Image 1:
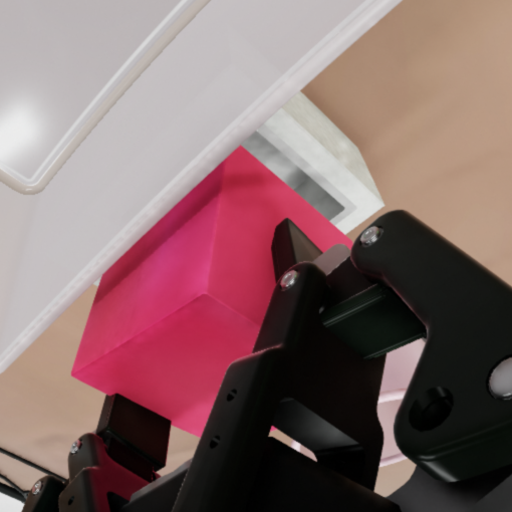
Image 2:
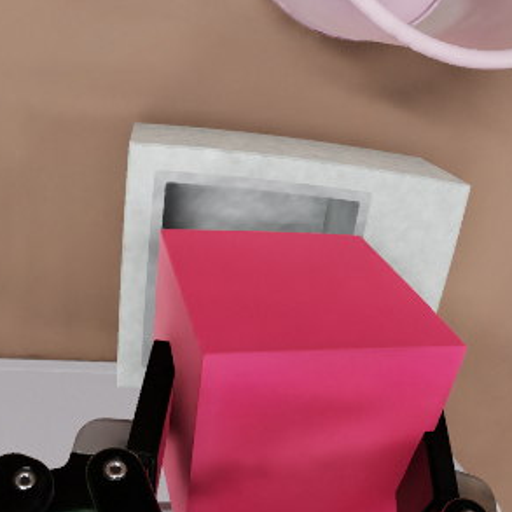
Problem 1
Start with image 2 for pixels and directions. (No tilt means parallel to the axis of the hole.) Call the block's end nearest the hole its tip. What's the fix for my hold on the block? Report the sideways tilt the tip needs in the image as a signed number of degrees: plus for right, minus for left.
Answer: 5°
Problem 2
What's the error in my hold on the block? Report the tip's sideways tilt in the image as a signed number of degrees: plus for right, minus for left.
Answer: -5°
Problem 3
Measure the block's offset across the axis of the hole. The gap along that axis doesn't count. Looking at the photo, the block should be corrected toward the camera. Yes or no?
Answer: Yes
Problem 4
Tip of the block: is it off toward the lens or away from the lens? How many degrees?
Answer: Toward the lens, 7°
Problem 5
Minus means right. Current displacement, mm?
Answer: 5 mm
